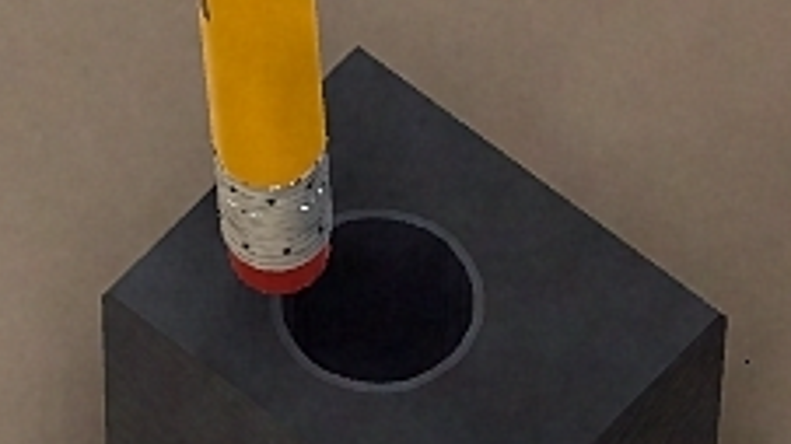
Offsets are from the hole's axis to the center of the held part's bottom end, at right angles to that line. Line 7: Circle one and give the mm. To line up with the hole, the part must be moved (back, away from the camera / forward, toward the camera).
Forward, toward the camera, 0.8 mm
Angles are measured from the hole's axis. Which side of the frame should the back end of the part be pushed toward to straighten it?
Right
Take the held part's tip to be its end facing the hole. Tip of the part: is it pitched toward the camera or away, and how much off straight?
Away, 4.8°
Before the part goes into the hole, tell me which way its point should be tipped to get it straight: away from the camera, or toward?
Toward
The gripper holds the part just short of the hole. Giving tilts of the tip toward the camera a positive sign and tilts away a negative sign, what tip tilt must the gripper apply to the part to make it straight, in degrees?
+4.8°
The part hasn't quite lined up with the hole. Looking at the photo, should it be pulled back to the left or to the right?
It should be pulled back to the right.
